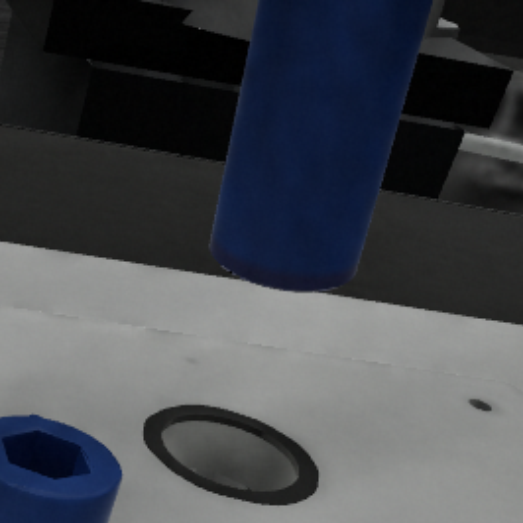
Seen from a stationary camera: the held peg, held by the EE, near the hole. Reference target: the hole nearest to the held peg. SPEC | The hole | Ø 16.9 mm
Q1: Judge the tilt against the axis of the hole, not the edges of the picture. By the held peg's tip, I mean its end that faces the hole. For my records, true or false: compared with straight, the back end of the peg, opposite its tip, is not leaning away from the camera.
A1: True
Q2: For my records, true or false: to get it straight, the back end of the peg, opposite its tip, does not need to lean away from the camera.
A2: False
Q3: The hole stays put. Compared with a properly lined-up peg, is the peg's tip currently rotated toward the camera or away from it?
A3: The tip is rotated 6° away from the camera.
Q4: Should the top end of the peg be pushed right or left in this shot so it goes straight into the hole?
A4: Right.
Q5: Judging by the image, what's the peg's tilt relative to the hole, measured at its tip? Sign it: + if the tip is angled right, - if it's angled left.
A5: 5°
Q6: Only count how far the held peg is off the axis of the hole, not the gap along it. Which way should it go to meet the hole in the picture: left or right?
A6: Right
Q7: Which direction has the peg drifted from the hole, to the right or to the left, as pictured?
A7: It has drifted to the left.
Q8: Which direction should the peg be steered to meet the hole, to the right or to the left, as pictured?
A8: It should be steered to the right.
